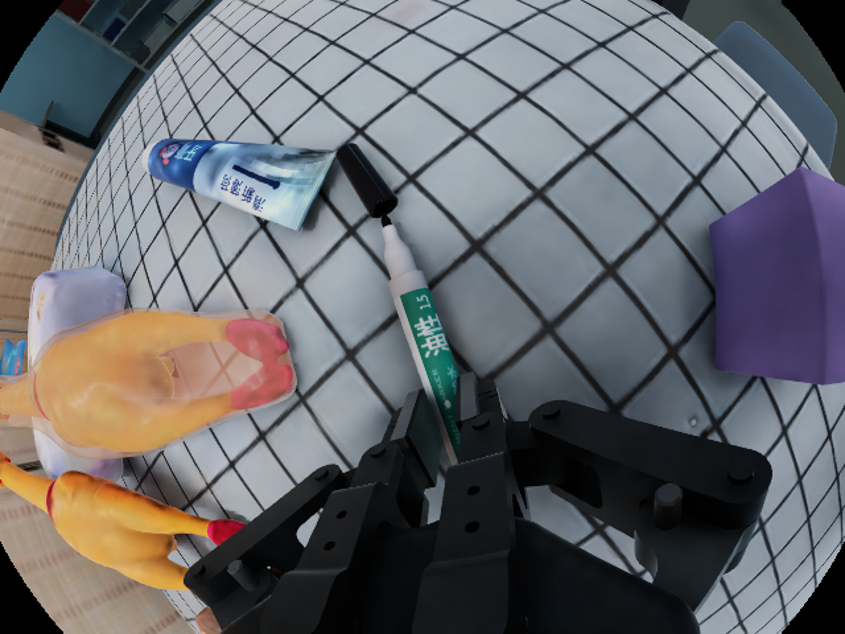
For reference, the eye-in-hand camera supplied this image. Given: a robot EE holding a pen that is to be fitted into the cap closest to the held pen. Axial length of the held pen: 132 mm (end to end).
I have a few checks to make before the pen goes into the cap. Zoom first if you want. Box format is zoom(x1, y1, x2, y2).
zoom(320, 150, 460, 290)
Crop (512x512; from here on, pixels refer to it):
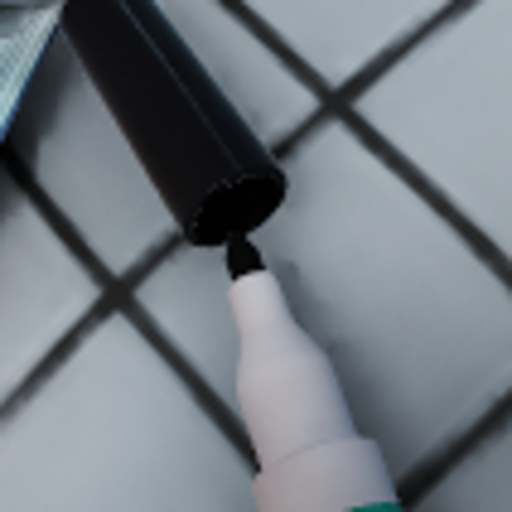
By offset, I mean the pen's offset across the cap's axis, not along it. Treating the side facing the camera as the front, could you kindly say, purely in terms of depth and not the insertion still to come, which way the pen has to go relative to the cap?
Toward the back
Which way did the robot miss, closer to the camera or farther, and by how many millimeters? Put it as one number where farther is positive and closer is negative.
-2.2 mm
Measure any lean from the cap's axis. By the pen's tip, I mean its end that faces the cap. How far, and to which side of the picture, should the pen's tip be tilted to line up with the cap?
12° to the left
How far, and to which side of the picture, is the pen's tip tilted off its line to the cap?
12° to the right
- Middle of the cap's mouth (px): (237, 209)
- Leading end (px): (234, 234)
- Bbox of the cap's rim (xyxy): [195, 176, 279, 241]
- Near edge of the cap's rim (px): (224, 189)
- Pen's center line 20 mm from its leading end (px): (283, 377)
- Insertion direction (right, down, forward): [-0.52, -0.84, 0.18]
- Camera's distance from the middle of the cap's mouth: 15.4 cm
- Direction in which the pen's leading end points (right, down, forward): [-0.33, -0.93, 0.16]
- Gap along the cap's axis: 4.0 mm
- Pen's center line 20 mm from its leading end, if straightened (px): (316, 360)
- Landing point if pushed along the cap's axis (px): (219, 211)
